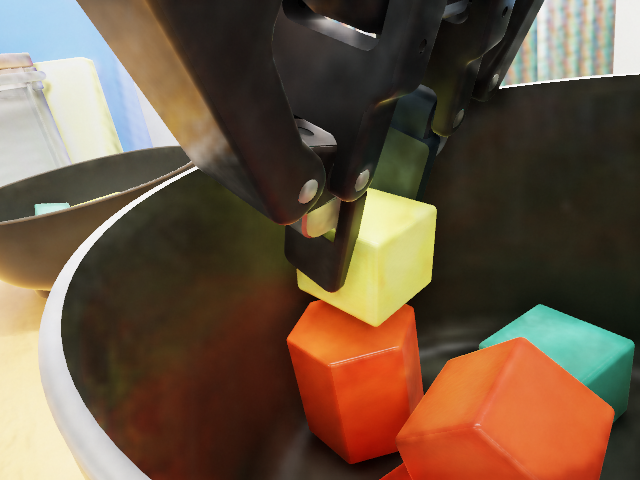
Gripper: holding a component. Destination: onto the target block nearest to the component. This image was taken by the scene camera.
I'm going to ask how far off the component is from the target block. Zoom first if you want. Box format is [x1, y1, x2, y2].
[190, 110, 500, 420]
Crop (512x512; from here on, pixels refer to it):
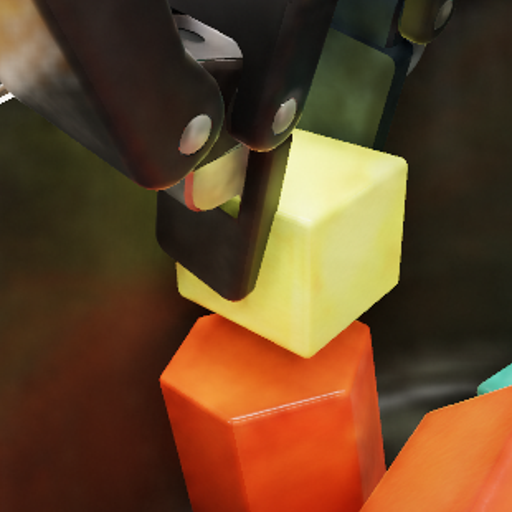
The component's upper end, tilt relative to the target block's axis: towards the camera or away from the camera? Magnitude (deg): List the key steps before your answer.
Lower end at x=287, y=290
20 mm back along its center line: x=287, y=202
If it were straight, that would be at x=273, y=200
The difference has a component of 3.8 px towards the camera
At about 2.11 px/mm, that's 3.8 / 2.11 = 1.8 mm
Its upper end leans asin(1.8 / 20) = 5° that way, so its lower end points away from the camera
Final answer: towards, 5°
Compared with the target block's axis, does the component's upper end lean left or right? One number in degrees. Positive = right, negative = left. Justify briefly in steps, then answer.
Lower end at x=287, y=290
20 mm back along its center line: x=287, y=202
If it were straight, that would be at x=273, y=200
The difference has a component of 13.2 px right
At about 5.32 px/mm, that's 13.2 / 5.32 = 2.5 mm
Its upper end leans asin(2.5 / 20) = 7° that way, so its lower end points left
Final answer: 7
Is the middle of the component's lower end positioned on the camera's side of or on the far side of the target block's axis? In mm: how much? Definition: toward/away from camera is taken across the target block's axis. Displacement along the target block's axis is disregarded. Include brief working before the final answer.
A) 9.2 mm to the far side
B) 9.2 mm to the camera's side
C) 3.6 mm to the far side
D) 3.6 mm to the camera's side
Lower end at x=287, y=290, target block at x=265, y=349
Gap along the axis ≈ 6.8 mm
Pushed straight on, it lands at x=292, y=319
Its miss has a component of 25.7 px away from the camera
Scale that way ≈ 2.8 px/mm
Offset = 25.7 / 2.8 = 9.2 mm
Final answer: A
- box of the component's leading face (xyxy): [176, 234, 400, 363]
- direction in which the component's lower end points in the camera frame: [0.05, 0.87, 0.48]
